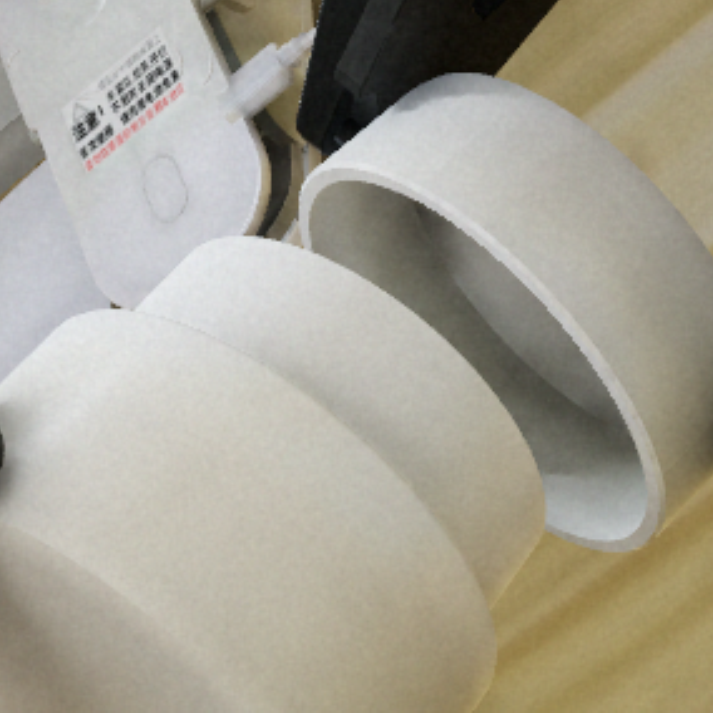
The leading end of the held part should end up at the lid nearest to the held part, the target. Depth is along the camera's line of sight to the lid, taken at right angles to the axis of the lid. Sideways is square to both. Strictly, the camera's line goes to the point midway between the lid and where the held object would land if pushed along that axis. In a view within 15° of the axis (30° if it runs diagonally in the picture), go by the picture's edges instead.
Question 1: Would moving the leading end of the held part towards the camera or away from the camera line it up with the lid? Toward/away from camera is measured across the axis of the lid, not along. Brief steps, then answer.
Leading end at [354, 408], lid at [470, 364]
Gap along the axis ≈ 8.8 mm
Pushed straight in, it lands at [449, 320]
Its miss has a component of 14.7 px towards the camera
Scale that way ≈ 5.59 px/mm
Offset = 14.7 / 5.59 = 2.6 mm
So: Away

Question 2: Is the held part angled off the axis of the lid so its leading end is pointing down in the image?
No

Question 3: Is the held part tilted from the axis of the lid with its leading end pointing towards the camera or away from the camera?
Away
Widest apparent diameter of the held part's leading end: 452 px
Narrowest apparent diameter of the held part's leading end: 205 px
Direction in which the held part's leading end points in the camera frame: [0.50, -0.57, 0.65]
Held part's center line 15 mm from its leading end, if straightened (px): [174, 576]
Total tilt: 11°
